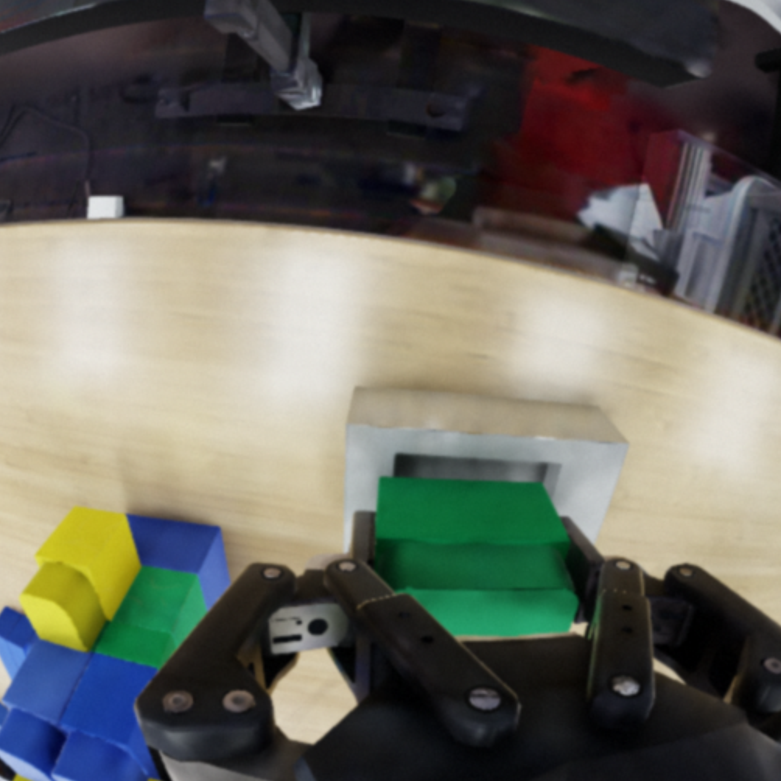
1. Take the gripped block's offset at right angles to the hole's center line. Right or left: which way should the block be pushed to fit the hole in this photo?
It should be pushed to the right.
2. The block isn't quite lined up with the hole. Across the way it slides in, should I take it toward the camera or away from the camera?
toward
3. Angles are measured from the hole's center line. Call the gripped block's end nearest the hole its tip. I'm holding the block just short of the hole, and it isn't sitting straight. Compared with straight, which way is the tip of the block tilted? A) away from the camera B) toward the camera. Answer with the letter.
A
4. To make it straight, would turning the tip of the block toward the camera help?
Yes
